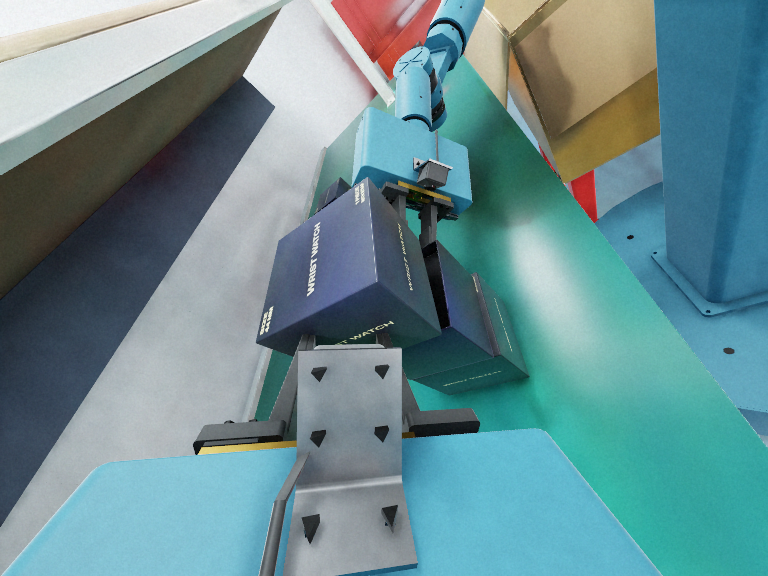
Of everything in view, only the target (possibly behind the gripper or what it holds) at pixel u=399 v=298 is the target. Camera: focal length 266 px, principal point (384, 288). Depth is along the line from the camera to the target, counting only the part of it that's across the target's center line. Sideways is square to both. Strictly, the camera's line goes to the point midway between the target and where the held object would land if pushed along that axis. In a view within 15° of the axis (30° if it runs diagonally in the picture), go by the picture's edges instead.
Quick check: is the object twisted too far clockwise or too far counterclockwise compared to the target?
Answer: counterclockwise
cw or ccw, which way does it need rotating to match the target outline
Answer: cw
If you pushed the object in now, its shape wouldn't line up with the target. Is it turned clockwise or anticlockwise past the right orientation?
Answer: It's turned anticlockwise past it.
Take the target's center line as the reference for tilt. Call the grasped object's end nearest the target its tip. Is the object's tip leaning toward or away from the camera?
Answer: It's leaning away from the camera.
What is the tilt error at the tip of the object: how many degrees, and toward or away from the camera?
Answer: 7° away from the camera
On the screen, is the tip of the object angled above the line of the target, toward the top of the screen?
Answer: No
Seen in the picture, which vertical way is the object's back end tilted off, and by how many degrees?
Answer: Up, 3°
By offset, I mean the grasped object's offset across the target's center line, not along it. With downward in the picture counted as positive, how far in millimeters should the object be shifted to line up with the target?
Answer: -12.7 mm
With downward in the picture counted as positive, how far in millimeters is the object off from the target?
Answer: +12.7 mm
